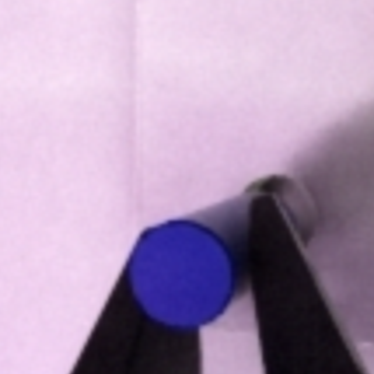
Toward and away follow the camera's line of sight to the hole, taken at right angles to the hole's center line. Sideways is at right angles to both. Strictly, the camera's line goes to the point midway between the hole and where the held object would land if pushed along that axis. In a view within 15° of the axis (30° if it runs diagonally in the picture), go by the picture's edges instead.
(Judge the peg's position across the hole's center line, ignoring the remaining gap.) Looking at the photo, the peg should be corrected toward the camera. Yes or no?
Yes
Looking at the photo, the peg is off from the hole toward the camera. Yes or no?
No
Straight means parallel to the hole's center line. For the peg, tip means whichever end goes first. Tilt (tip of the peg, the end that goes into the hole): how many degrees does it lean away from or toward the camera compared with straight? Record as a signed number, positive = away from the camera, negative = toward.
2°
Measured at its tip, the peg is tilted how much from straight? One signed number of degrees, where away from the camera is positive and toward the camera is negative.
+2°
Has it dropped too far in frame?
Yes
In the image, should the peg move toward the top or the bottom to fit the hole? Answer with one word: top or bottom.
top
